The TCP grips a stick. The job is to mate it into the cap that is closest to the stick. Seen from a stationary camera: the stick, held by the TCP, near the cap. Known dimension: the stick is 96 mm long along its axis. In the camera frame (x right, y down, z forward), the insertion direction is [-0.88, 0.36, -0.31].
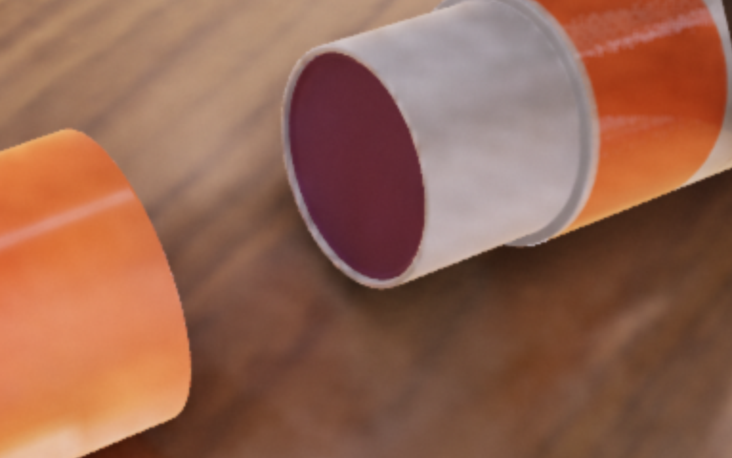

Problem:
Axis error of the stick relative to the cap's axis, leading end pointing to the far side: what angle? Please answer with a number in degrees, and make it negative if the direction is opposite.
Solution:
0
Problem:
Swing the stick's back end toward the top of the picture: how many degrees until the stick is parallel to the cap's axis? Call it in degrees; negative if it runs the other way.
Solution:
1
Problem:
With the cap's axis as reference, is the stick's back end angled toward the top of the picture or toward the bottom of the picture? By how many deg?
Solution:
1° down
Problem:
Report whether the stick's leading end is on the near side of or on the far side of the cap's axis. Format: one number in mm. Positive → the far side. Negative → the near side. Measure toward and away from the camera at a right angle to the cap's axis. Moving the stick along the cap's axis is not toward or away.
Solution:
0.7
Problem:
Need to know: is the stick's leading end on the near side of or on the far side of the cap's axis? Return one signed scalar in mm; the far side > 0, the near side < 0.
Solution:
0.7
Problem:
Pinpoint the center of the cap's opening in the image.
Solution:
[113, 277]
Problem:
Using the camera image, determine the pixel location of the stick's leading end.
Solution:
[348, 170]
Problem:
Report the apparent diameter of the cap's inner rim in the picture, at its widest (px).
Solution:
285
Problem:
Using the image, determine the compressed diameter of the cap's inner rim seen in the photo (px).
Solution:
93
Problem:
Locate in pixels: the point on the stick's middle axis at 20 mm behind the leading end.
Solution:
[509, 115]
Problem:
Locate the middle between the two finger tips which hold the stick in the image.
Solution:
[724, 79]
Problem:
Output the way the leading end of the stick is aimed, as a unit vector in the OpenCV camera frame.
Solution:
[-0.89, 0.34, -0.31]
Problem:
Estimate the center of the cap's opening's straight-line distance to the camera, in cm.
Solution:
10.0 cm
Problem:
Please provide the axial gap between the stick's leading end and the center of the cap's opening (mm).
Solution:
26.7
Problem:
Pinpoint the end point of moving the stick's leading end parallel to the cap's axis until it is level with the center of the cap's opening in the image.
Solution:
[105, 262]
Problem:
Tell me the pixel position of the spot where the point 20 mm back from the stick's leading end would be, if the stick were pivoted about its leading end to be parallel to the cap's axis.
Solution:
[507, 110]
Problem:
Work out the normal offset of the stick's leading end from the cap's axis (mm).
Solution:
1.7
